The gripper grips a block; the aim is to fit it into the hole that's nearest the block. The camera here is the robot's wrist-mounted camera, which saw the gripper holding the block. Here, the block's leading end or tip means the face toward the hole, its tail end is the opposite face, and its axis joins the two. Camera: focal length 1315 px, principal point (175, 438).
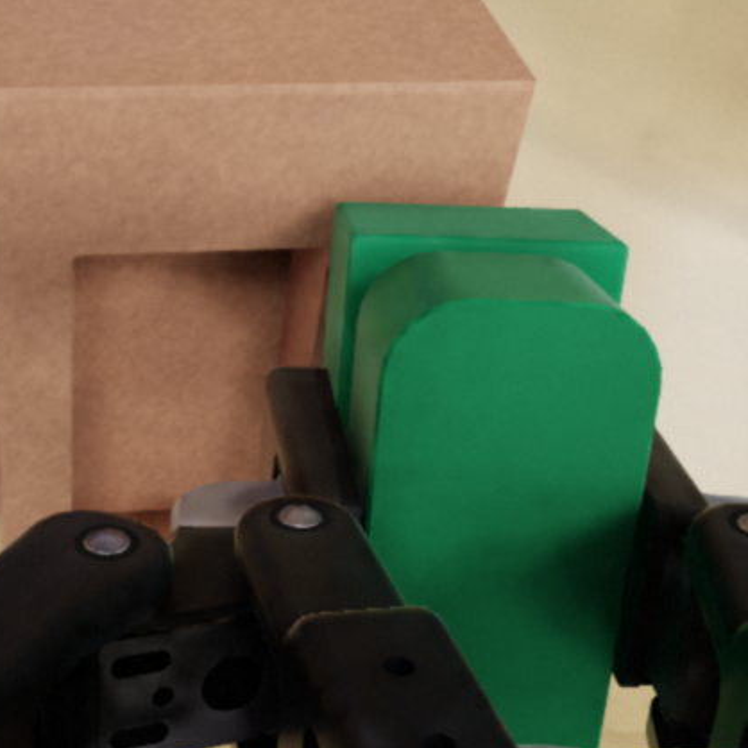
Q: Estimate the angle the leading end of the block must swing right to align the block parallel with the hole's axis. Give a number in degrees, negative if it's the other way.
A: -2
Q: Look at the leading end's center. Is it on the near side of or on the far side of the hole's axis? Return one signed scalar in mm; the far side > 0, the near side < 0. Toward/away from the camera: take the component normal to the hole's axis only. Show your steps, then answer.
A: Leading end at (434, 440), hole at (187, 438)
Gap along the axis ≈ 15.5 mm
Pushed straight in, it lands at (404, 366)
Its miss has a component of 6.8 px to the near side
Scale that way ≈ 5.09 px/mm
Offset = 6.8 / 5.09 = 1.3 mm
So: -1.3
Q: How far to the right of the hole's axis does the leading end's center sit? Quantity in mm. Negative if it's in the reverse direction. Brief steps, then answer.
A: Leading end at (434, 440), hole at (187, 438)
Gap along the axis ≈ 15.5 mm
Pushed straight in, it lands at (404, 366)
Its miss has a component of 228.7 px right
Scale that way ≈ 7.04 px/mm
Offset = 228.7 / 7.04 = 32.5 mm
So: +32.5
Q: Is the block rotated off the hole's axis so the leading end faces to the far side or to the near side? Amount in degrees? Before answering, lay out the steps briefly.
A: If it were straight, the block would be seen about 47° from end-on
It's seen about 24° from end-on
Its tail end leans 47 - 24 = 23° to the near side, so its leading end points to the far side
So: Far side, 23 deg
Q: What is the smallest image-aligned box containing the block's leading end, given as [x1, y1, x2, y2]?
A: [302, 200, 585, 651]
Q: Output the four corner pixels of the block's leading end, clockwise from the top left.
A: (334, 200), (585, 209), (522, 651), (302, 643)
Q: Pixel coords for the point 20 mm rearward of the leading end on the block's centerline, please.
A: (462, 502)
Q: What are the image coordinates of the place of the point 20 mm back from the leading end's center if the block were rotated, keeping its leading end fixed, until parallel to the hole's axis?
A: (479, 552)
